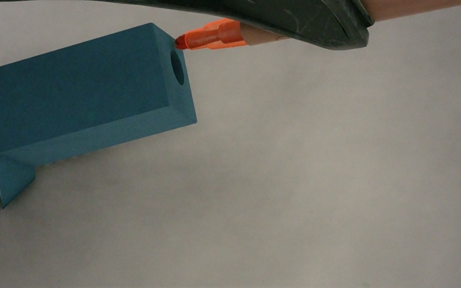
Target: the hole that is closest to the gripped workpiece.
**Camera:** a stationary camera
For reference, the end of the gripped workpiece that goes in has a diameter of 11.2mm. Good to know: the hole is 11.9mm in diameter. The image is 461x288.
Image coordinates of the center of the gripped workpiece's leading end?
x=174, y=44

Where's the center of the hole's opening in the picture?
x=177, y=67

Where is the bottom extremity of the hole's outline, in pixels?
x=182, y=85

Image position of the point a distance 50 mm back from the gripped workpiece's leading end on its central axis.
x=316, y=14

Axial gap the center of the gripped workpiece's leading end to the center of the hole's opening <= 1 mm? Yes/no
Yes

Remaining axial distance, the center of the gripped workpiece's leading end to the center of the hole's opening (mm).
0.6 mm

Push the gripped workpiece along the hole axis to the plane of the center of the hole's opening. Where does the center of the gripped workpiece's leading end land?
x=172, y=45

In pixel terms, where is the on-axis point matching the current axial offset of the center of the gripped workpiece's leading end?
x=179, y=66

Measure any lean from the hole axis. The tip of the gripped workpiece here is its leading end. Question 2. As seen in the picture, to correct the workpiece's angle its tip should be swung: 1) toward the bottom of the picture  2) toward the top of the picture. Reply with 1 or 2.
1

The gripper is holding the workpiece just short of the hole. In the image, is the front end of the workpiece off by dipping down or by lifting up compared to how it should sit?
up

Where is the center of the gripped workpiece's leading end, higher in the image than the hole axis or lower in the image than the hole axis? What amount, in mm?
Higher, 7.2 mm

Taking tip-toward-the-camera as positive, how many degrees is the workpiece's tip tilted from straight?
-15 degrees

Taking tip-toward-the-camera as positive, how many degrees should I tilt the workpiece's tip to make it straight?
15 degrees
